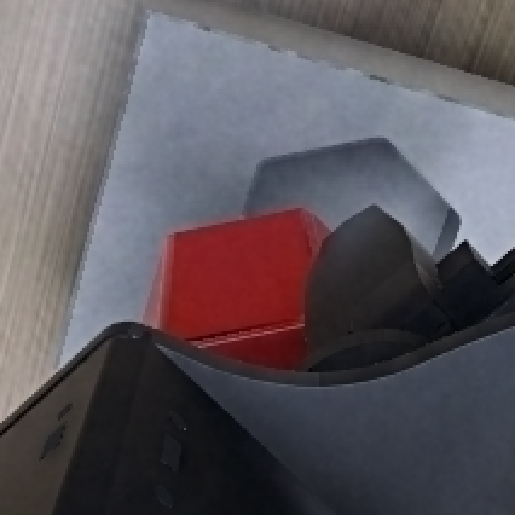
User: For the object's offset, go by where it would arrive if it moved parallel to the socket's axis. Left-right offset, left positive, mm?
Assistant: 16.1 mm
